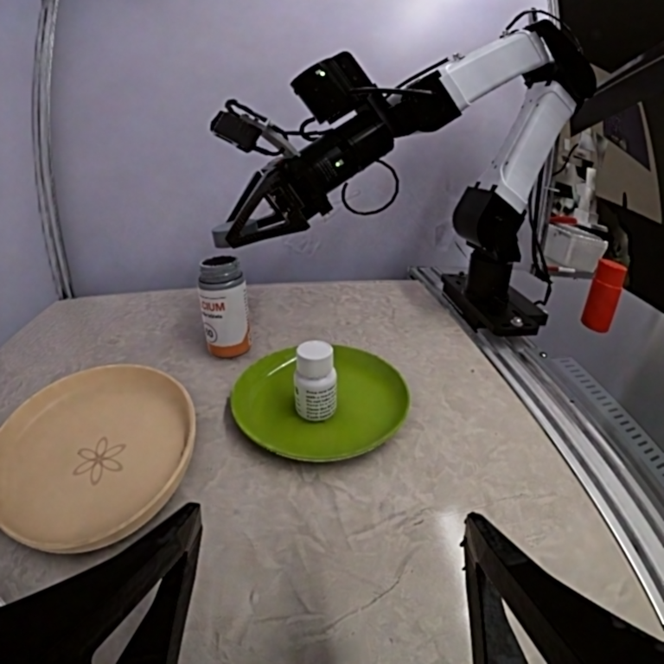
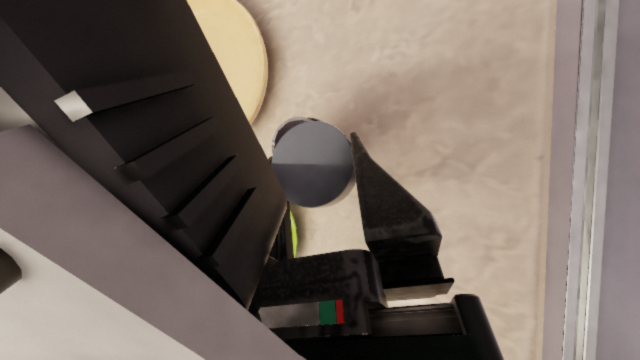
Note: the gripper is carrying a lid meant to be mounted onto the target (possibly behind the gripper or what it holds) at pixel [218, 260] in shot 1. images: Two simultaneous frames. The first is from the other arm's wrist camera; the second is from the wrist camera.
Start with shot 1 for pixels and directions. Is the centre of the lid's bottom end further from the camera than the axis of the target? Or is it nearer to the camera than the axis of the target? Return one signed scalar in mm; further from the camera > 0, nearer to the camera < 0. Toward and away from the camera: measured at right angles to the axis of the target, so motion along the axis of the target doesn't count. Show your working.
Shot 1: leading end at (236, 240), target at (218, 260)
Shot 2: leading end at (319, 168), target at (297, 145)
Let g be the gap along the axis, d the offset away from shot 1's camera, and s the offset to the right in shot 1
s ≈ 21.0 mm
In shot 1 it looks 18.5 mm out along the axis: 0.97 g + 0.26 d - 0.01 s = 18.5
In shot 2 it looks -18.1 mm out along the axis: 0.39 g - 0.77 d - 0.51 s = -18.1
Solving: g = 14.7 mm, d = 17.1 mm
=> 17.1
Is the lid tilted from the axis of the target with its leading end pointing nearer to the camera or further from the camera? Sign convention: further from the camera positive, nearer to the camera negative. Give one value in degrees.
1
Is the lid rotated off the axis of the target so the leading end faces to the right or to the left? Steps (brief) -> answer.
Leading end at (236, 240)
10 mm back along its center line: (235, 231)
If it were straight, that would be at (236, 231)
The difference has a component of 1.1 px to the left
At about 0.94 px/mm, that's 1.1 / 0.94 = 1.2 mm
Its tail end leans asin(1.2 / 10) = 7° that way, so its leading end points to the right
=> Right
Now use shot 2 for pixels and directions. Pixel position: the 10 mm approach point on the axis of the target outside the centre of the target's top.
(291, 143)
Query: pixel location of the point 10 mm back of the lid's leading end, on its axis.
(314, 165)
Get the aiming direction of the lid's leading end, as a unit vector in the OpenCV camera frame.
[0.30, 0.11, 0.95]
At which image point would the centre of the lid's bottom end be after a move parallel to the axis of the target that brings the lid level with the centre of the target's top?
(325, 169)
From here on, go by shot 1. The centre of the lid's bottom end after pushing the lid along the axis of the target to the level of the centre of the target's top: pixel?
(238, 254)
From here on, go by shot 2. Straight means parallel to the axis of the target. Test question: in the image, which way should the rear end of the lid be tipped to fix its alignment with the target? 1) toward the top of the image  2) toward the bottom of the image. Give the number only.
2
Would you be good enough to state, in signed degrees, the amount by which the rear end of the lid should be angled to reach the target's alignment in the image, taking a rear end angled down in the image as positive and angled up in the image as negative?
+5°
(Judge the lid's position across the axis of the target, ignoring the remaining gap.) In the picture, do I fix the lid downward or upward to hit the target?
Fix it upward in the picture.
